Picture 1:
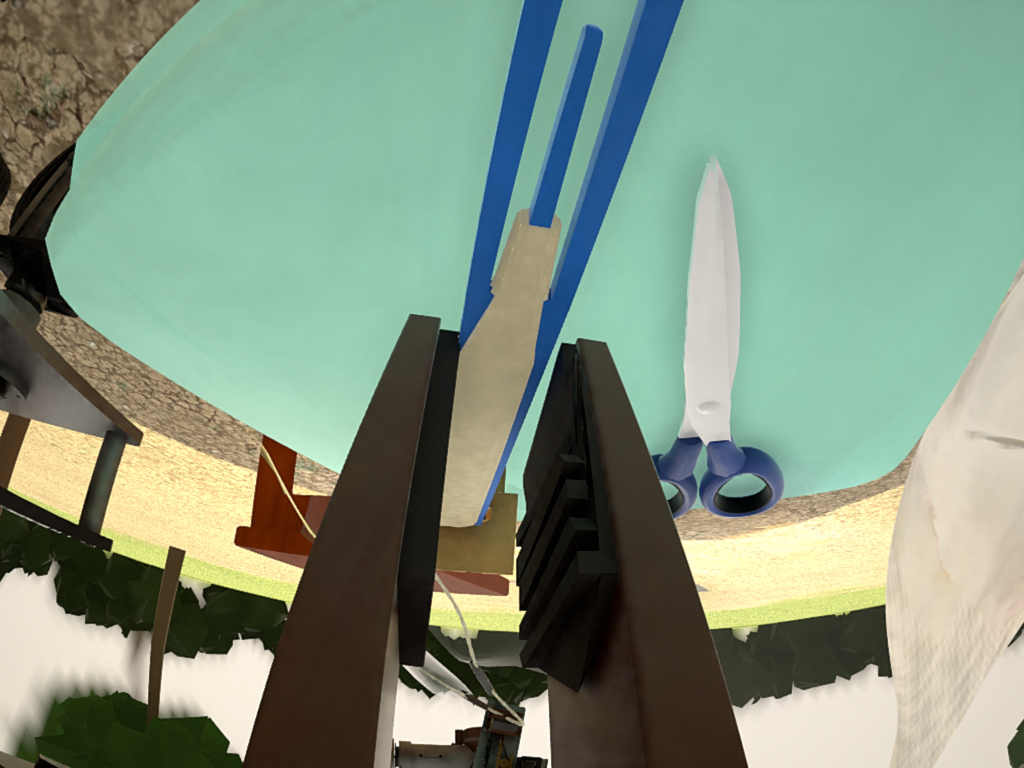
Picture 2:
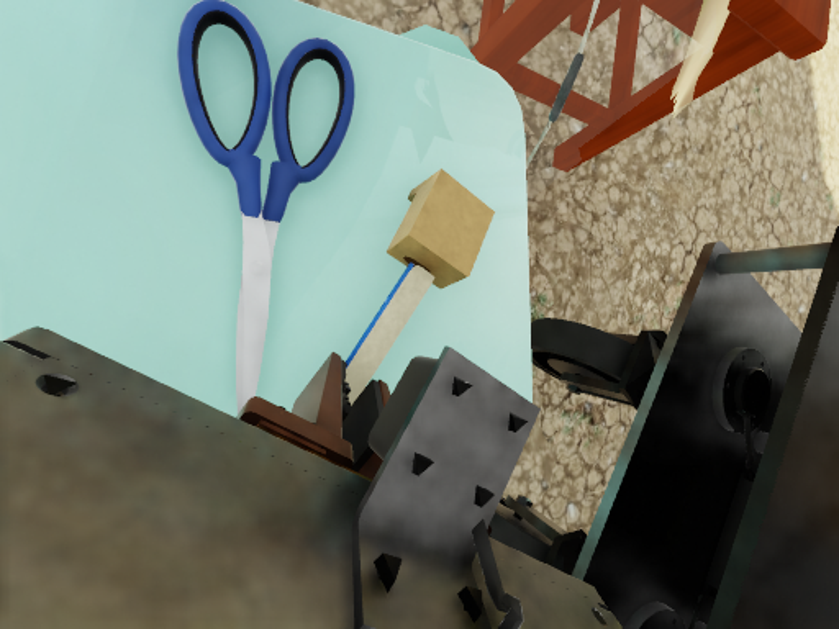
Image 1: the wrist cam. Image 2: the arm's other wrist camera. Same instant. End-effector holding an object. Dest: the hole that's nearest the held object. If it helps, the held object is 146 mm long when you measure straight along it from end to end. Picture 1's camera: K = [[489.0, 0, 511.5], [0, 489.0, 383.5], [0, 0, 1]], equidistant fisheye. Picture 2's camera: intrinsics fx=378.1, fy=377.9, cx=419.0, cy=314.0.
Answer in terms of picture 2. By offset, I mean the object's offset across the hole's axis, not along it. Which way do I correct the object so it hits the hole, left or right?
left

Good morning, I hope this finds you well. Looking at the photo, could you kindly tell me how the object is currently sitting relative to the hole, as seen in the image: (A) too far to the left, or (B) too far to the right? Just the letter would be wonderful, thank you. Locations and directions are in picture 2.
B

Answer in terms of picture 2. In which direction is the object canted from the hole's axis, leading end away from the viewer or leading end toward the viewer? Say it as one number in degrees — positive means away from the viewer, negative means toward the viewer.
-16

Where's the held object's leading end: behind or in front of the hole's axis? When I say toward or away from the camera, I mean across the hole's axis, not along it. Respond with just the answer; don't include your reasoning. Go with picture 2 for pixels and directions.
in front

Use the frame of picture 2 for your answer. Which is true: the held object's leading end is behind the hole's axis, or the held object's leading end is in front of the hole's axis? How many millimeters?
1.9 mm in front

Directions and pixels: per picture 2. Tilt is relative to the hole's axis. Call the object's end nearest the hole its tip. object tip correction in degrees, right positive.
-8
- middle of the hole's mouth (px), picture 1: [464, 511]
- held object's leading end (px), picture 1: [455, 521]
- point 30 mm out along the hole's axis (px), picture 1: [468, 508]
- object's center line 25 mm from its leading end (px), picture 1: [464, 486]
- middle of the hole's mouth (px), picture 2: [417, 266]
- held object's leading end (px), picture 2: [423, 269]
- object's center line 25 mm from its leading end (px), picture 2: [392, 317]
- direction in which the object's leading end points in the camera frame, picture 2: [0.53, -0.84, 0.12]
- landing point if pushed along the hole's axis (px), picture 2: [424, 266]
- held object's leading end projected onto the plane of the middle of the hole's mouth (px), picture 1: [455, 521]

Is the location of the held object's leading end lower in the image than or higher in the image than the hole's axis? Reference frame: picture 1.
lower

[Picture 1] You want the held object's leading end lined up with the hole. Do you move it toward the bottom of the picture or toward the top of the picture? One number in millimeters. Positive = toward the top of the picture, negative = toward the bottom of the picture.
+2.5
